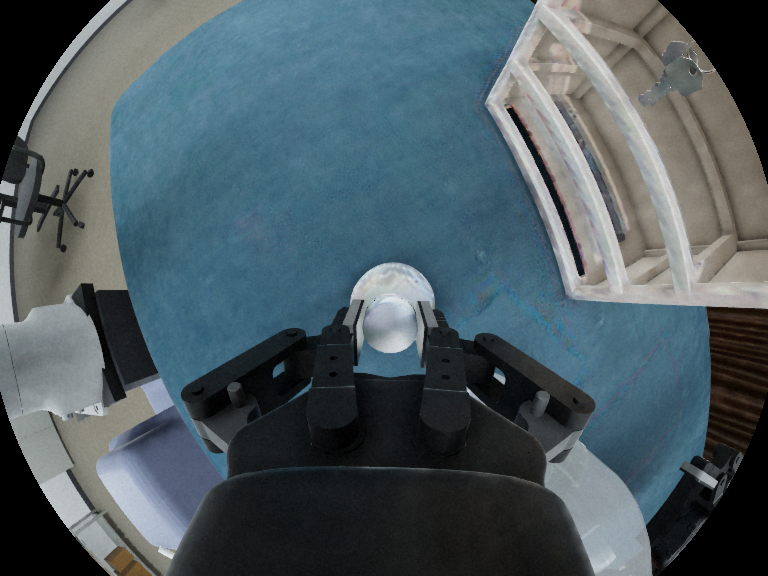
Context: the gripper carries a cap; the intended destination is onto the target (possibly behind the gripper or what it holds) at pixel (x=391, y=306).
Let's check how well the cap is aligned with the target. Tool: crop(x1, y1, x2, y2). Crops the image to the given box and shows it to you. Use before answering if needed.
crop(320, 230, 460, 370)
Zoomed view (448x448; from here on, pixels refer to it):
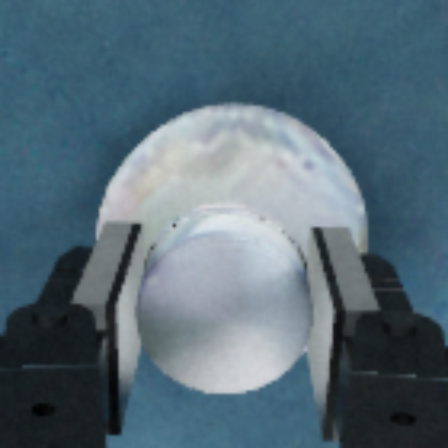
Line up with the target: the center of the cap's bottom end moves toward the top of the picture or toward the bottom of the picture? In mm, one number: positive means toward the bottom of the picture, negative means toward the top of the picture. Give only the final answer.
-4
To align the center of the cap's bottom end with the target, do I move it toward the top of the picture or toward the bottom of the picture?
up
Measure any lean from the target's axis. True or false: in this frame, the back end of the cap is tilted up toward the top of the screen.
False
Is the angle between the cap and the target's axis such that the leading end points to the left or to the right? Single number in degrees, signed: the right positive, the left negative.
+1
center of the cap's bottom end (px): (225, 276)
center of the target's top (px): (228, 244)
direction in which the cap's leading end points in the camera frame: [0.04, -0.28, 0.96]
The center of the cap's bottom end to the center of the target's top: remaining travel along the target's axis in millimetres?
Hard to tell when looking along the axis: probably 15 to 35 mm. A side view would help.
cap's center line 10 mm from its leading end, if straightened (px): (225, 282)
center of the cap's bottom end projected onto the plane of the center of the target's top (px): (225, 264)
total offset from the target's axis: 4 mm
